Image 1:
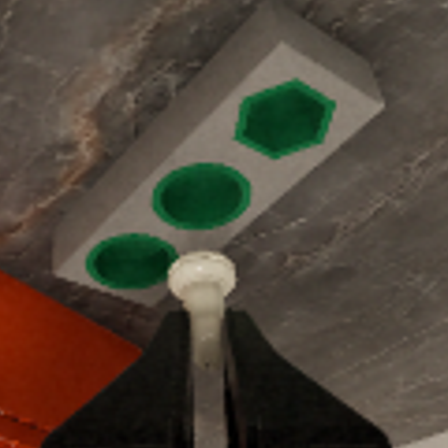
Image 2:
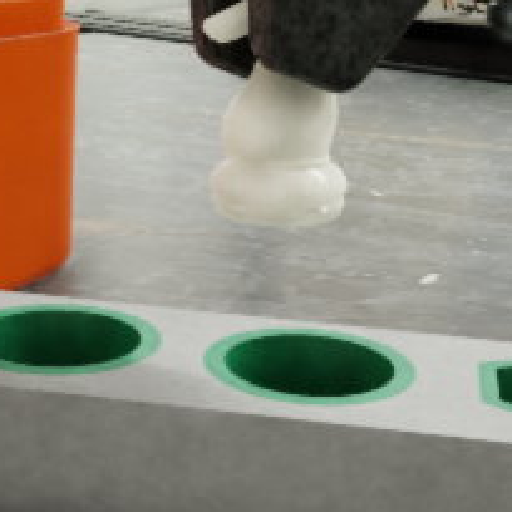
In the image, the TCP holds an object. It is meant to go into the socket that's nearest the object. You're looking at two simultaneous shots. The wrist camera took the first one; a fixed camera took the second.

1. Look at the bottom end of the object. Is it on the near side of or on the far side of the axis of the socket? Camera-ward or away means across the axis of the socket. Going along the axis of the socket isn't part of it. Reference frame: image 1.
Far side
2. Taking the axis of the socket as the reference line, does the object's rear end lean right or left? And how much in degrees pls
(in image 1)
1° left
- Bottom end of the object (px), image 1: (201, 268)
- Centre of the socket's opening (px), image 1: (201, 198)
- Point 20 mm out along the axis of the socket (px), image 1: (208, 251)
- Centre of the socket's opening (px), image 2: (309, 363)
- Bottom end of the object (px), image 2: (277, 211)
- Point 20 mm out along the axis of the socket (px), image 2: (318, 223)
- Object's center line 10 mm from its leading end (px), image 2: (279, 138)
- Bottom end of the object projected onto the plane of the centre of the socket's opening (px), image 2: (268, 363)
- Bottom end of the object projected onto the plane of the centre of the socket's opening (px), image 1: (194, 210)
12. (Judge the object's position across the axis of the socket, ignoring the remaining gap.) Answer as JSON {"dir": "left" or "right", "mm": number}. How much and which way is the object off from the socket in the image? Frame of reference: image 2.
{"dir": "left", "mm": 5.7}
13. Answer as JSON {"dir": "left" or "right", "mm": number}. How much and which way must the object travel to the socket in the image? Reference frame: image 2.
{"dir": "right", "mm": 5.7}
